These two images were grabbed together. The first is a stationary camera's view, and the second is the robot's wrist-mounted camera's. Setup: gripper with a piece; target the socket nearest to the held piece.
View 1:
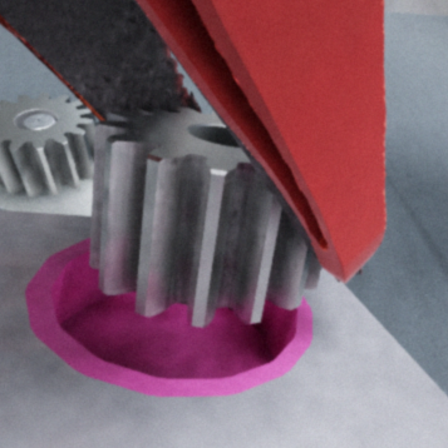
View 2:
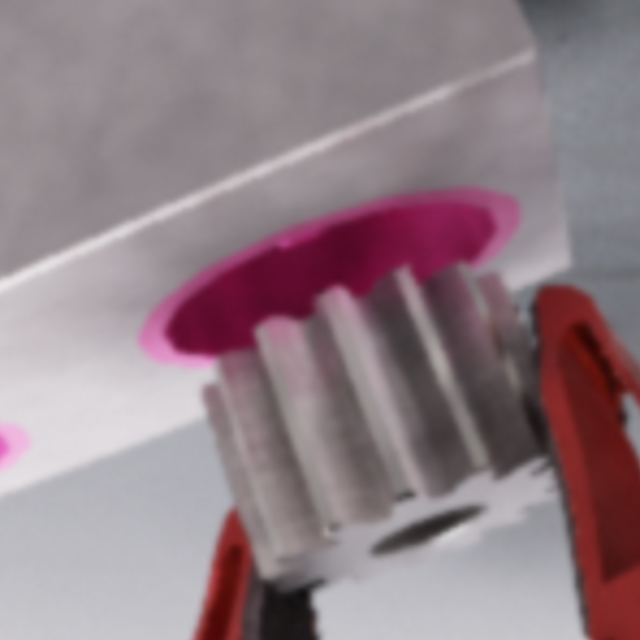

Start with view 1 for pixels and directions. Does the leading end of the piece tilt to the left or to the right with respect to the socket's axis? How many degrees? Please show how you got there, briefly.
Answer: Leading end at [214, 258]
20 mm back along its center line: [228, 164]
If it were straight, that would be at [243, 166]
The difference has a component of 15.3 px to the left
At about 5.55 px/mm, that's 15.3 / 5.55 = 2.8 mm
Its tail end leans asin(2.8 / 20) = 8° that way, so its leading end points to the right
Answer: Right, 8 degrees
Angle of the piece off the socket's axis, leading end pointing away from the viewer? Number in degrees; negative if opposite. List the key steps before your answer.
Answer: Leading end at [214, 258]
20 mm back along its center line: [228, 164]
If it were straight, that would be at [243, 166]
The difference has a component of 0.9 px toward the viewer
At about 1.5 px/mm, that's 0.9 / 1.5 = 0.6 mm
Its tail end leans asin(0.6 / 20) = 2° that way, so its leading end points away from the viewer
Answer: 2
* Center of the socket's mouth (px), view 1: [189, 293]
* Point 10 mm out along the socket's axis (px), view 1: [202, 249]
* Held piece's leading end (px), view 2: [358, 349]
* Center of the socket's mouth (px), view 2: [333, 287]
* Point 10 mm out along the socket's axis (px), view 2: [359, 358]
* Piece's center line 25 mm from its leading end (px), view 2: [427, 526]
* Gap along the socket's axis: 8.1 mm
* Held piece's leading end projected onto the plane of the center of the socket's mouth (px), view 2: [337, 292]
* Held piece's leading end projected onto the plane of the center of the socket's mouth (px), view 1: [204, 293]
